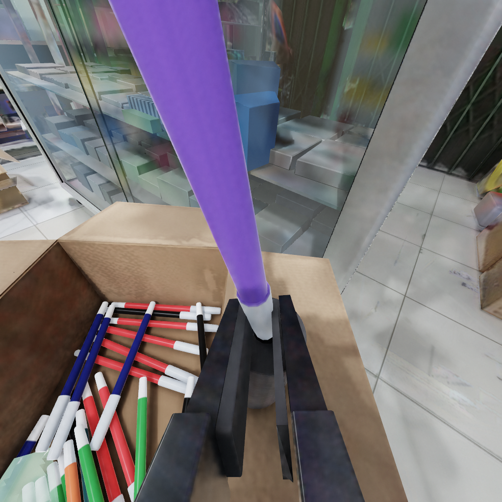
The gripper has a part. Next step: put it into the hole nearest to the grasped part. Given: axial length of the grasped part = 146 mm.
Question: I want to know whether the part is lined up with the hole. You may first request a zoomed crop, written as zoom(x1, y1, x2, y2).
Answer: zoom(230, 290, 330, 390)
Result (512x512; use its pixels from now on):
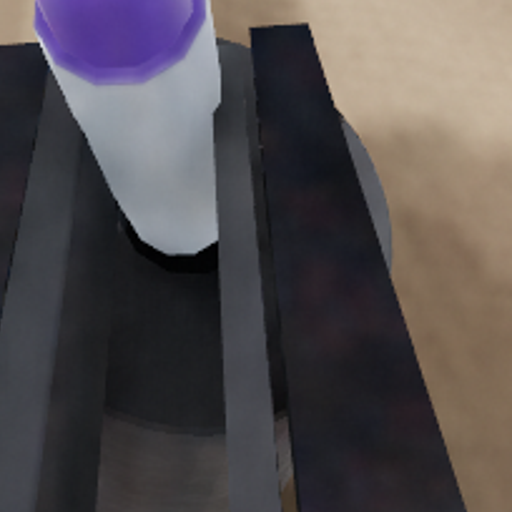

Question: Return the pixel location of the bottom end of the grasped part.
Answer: (181, 205)

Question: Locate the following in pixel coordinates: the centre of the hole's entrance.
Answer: (186, 204)

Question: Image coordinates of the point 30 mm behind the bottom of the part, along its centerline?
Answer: (140, 69)

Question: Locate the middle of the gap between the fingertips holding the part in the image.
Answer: (161, 134)

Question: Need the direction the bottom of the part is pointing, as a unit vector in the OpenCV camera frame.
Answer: [0.14, 0.57, 0.81]

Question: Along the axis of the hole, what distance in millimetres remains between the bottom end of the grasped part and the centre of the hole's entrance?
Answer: 1.1 mm

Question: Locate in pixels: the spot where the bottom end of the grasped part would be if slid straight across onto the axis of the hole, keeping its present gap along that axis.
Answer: (187, 198)

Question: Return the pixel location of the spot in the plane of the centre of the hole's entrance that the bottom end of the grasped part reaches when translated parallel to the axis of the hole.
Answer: (179, 211)

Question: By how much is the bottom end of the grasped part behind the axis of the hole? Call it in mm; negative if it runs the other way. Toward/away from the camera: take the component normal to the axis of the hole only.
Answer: -0.7

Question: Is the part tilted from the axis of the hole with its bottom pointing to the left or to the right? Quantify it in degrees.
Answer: right, 8°

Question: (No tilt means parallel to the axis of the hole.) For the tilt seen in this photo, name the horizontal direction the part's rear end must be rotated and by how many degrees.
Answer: Right, 8°

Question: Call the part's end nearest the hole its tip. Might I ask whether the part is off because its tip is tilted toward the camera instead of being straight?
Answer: No

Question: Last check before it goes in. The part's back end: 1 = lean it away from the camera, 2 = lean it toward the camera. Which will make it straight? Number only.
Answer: 1
